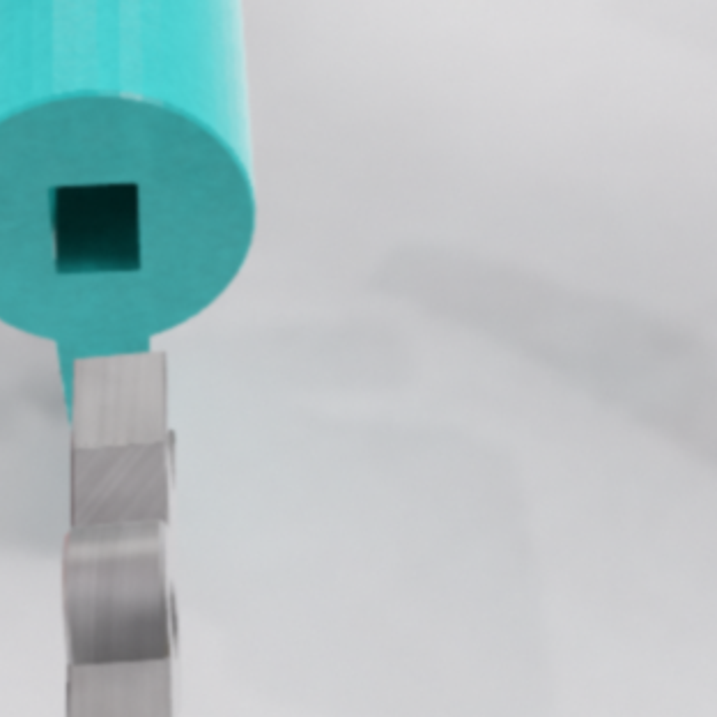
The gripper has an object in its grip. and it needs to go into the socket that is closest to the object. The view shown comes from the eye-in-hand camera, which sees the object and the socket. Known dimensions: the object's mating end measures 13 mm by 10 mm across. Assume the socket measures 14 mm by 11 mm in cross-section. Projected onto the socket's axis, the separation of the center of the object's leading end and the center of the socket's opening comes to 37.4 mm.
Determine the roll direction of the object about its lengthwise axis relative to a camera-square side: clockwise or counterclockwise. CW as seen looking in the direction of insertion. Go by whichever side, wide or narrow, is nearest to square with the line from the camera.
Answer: Counterclockwise

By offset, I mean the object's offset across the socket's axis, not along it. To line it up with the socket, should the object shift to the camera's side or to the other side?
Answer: the other side

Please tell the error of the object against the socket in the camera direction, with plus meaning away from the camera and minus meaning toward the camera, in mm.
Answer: -10 mm

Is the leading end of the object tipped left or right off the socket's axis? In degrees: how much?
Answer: 1.1 degrees right

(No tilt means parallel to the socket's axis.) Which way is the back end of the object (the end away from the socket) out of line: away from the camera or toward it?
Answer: Toward it

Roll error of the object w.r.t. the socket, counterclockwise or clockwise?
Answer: Counterclockwise

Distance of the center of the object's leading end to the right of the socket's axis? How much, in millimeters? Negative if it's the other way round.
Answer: 3
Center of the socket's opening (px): (95, 229)
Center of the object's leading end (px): (125, 399)
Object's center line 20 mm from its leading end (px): (125, 529)
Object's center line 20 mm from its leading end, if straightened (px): (128, 542)
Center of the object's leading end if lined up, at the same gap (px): (97, 459)
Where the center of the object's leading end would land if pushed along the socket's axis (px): (121, 166)
